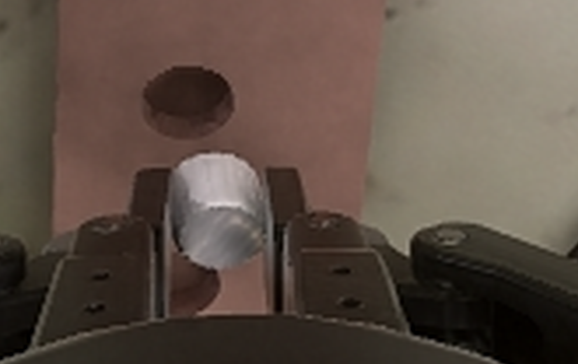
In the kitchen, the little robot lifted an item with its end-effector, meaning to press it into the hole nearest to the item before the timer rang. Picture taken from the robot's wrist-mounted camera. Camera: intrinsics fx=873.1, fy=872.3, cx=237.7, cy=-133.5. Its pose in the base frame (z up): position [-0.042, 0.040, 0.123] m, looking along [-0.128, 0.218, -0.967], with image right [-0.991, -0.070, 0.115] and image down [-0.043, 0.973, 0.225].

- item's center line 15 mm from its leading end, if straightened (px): (219, 236)
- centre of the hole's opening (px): (187, 103)
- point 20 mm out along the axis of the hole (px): (193, 153)
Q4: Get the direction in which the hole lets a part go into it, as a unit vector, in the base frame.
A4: [0.00, 0.00, -1.00]
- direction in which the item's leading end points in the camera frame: [-0.11, -0.18, 0.98]
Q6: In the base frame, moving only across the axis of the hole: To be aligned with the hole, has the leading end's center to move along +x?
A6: yes
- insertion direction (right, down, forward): [-0.12, -0.23, 0.97]
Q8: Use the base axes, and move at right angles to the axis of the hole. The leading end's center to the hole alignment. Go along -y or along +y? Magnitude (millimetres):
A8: -y, 9.7 mm
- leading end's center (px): (212, 189)
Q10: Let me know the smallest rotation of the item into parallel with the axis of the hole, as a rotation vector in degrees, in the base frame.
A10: [-2, 0, 0]
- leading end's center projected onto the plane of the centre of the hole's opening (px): (206, 143)
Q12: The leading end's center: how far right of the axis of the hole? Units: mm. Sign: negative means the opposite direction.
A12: 2.9
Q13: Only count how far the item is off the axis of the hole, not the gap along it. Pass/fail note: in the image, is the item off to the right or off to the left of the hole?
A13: Off to the right
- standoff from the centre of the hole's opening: 17.1 mm
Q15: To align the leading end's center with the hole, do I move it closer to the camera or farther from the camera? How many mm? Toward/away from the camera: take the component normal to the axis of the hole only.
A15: closer, 10.4 mm
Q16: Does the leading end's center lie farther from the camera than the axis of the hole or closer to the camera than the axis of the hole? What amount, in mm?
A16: farther, 10.4 mm
